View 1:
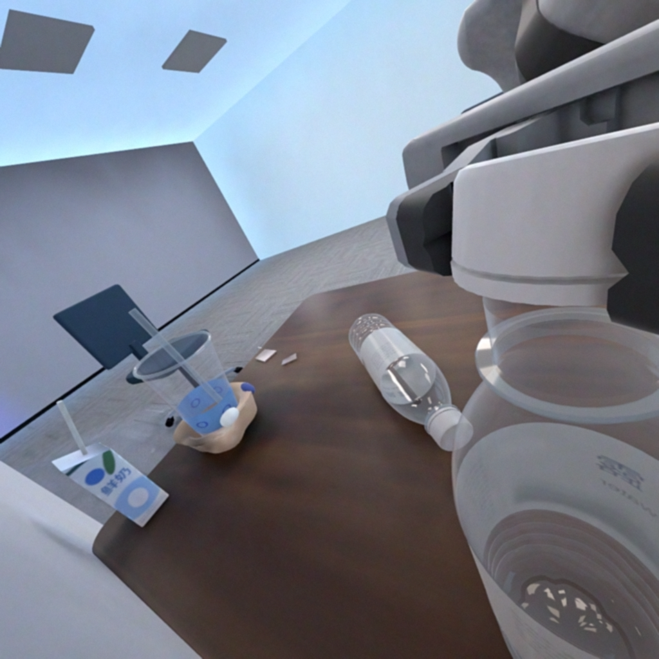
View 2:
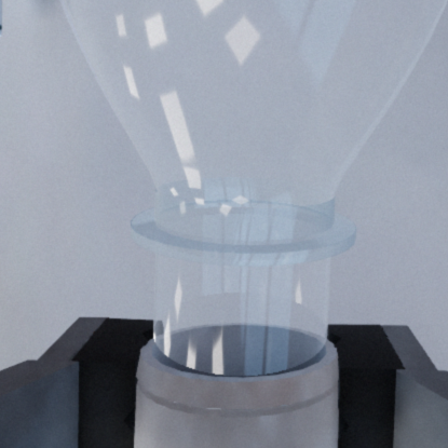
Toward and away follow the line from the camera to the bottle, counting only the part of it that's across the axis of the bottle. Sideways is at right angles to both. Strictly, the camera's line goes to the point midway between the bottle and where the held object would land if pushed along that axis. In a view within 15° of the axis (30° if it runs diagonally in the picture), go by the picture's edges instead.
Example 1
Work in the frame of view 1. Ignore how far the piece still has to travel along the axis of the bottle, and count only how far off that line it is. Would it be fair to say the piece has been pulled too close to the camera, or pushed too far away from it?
pulled
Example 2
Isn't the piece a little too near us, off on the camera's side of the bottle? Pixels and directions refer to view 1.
Yes
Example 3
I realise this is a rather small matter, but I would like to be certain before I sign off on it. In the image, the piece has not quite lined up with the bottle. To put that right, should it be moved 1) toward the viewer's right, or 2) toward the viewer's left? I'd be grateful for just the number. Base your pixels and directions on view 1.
1
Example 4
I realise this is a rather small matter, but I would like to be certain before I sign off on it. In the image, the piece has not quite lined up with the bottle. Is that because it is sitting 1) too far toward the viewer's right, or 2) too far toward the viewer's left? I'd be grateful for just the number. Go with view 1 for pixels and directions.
2
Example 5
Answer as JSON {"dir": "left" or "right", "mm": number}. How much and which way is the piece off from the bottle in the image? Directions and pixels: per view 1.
{"dir": "left", "mm": 1.8}
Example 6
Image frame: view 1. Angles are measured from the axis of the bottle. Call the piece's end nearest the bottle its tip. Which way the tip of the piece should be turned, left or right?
It should be turned to the right.
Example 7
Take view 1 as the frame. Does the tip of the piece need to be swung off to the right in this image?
Yes.
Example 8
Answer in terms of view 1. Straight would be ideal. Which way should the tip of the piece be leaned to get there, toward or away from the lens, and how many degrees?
Away from the lens, 9°
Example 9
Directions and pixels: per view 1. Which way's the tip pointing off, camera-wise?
Toward the camera.
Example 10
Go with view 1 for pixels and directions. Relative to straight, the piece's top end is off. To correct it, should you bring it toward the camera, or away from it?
toward
